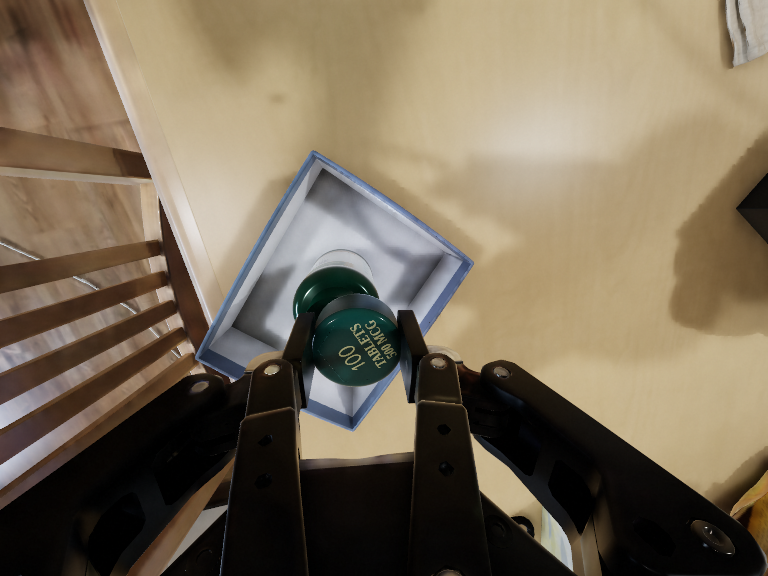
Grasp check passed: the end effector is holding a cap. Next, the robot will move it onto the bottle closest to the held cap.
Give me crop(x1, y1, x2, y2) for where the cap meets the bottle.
crop(300, 240, 470, 410)
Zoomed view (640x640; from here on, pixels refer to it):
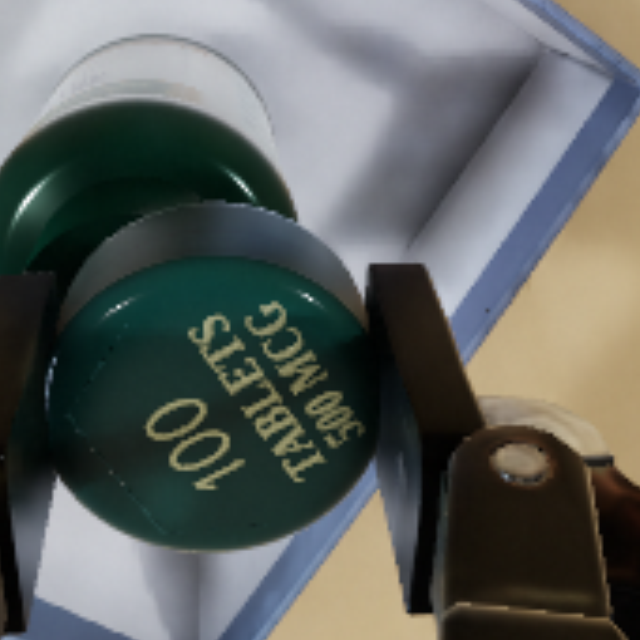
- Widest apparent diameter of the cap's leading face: 309 px
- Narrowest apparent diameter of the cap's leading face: 268 px
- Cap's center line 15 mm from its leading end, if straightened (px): [216, 394]
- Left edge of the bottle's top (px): [8, 322]
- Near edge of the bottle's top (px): [135, 214]
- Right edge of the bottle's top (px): [248, 332]
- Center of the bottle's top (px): [129, 327]
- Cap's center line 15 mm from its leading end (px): [214, 407]
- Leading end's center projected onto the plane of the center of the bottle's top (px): [214, 327]
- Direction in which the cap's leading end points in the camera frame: [-0.08, -0.37, 0.92]
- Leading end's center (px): [215, 341]
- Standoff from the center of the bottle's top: 5 mm
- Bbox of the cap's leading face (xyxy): [58, 200, 367, 469]

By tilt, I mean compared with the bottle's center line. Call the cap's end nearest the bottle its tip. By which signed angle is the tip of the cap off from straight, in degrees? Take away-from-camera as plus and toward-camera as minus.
-7°

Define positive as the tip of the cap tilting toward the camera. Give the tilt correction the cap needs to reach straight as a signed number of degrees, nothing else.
-7
